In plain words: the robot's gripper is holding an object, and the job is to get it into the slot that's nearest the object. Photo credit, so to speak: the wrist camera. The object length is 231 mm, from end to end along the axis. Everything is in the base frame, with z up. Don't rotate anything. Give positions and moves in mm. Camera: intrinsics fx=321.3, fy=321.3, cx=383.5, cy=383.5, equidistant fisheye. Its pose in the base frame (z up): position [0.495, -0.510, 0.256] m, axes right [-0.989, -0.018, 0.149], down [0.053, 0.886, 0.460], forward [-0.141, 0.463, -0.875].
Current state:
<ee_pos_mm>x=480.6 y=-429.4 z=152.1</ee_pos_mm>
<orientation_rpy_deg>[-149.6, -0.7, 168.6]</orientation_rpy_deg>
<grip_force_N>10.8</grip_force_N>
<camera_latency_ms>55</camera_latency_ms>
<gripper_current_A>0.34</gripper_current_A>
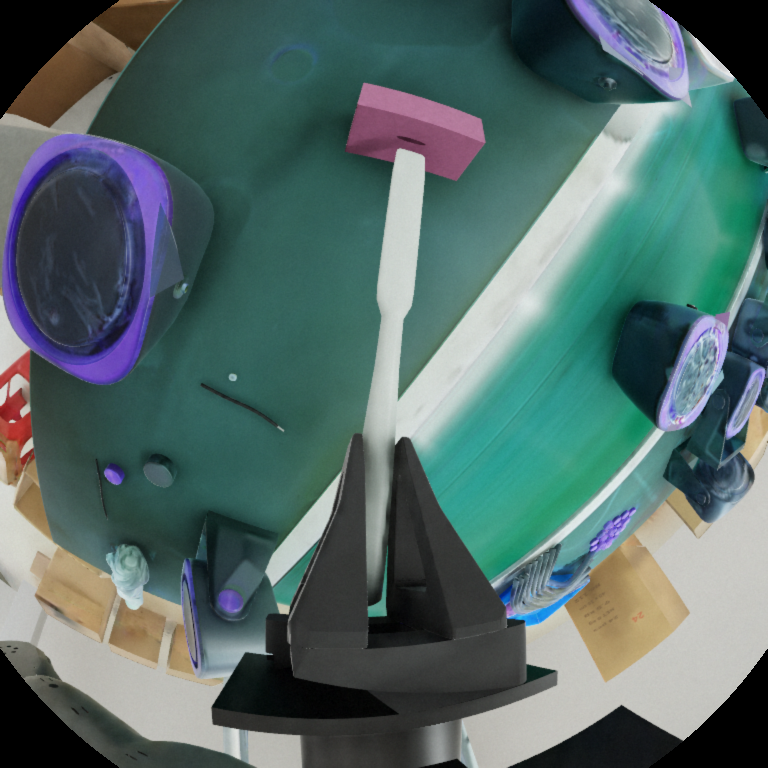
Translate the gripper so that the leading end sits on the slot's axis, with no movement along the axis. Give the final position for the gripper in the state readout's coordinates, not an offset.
x=480.4 y=-427.2 z=148.9
